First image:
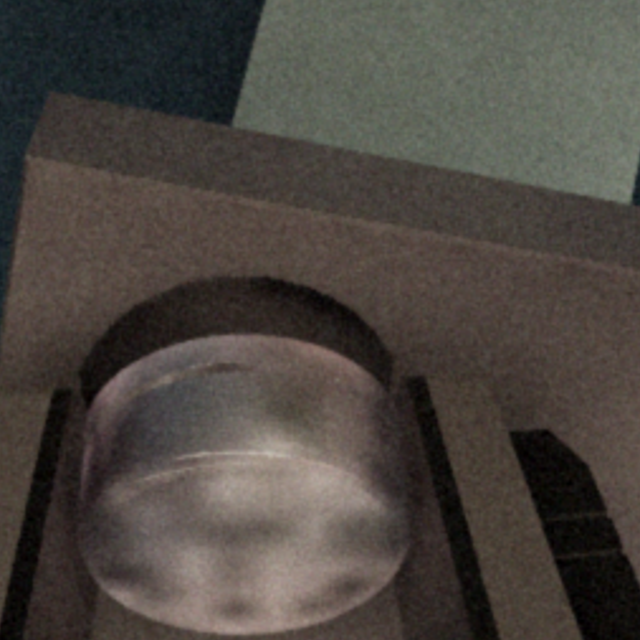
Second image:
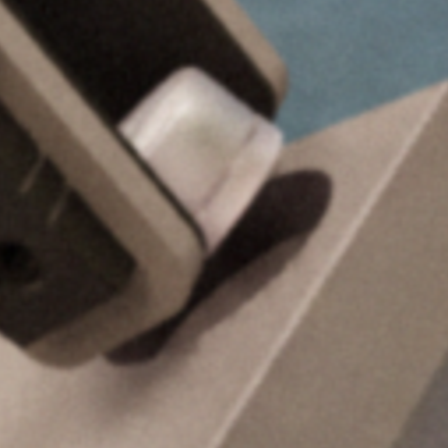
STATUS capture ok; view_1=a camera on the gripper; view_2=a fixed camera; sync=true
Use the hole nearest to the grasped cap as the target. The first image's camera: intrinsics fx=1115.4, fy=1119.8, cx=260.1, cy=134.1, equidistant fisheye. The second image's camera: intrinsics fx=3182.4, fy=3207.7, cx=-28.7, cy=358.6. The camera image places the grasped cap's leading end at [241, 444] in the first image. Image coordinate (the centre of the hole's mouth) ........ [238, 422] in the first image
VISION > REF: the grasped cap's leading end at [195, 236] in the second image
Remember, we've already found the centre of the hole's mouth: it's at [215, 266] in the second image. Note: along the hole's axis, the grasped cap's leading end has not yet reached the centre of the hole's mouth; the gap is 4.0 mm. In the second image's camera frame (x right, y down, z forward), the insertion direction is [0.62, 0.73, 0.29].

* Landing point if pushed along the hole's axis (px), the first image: [240, 417]
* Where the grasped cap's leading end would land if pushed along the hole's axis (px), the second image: [218, 265]
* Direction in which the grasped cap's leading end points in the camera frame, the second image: [0.76, 0.63, 0.14]
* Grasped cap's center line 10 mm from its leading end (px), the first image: [244, 537]
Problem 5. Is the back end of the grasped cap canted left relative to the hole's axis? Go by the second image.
Yes
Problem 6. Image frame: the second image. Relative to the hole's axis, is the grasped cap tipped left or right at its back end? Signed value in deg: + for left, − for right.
+11
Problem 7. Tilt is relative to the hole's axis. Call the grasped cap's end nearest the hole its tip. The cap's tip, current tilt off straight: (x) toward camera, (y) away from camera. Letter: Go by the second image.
x
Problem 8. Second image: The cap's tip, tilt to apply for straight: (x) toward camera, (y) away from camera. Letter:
y
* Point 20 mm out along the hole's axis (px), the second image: [100, 122]
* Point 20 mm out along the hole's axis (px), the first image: [246, 573]
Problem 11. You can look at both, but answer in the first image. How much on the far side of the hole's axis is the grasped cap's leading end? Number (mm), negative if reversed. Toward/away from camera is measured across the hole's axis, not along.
-0.5
